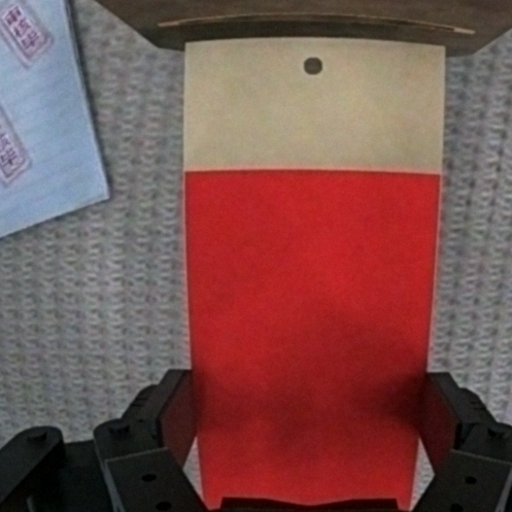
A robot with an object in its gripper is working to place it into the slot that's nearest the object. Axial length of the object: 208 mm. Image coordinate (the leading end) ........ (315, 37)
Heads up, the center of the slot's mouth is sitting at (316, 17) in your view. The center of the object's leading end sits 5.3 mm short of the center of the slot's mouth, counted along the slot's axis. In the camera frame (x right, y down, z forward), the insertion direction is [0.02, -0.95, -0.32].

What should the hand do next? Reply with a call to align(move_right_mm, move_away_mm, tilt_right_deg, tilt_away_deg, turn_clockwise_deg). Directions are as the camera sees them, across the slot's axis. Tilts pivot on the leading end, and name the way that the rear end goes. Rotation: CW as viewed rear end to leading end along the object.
align(0.1, -1.6, 0, 0, 0)
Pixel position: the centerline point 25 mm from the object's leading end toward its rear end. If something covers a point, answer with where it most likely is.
(313, 127)
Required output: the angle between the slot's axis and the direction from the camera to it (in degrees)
73
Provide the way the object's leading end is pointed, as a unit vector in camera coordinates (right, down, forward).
[0.02, -0.95, -0.32]
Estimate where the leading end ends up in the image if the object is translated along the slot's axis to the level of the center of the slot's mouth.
(316, 19)
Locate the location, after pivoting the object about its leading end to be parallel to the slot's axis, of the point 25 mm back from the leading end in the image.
(313, 127)
